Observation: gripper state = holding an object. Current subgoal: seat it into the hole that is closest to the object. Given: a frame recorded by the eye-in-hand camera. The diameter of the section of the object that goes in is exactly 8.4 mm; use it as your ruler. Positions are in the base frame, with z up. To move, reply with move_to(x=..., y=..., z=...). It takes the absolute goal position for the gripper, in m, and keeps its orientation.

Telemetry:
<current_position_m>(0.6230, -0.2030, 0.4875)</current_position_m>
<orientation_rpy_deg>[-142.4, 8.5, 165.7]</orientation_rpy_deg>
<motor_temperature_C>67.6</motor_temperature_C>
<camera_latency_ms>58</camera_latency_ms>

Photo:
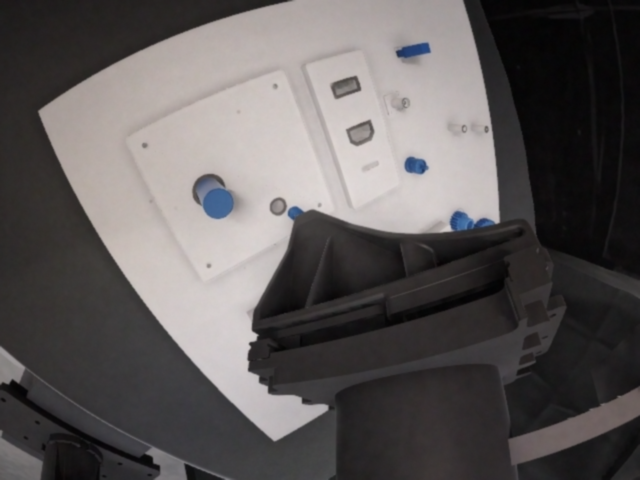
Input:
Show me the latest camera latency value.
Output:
58 ms

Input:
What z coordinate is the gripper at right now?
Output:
0.4875 m

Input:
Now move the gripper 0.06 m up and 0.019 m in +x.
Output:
move_to(x=0.6420, y=-0.2030, z=0.5475)
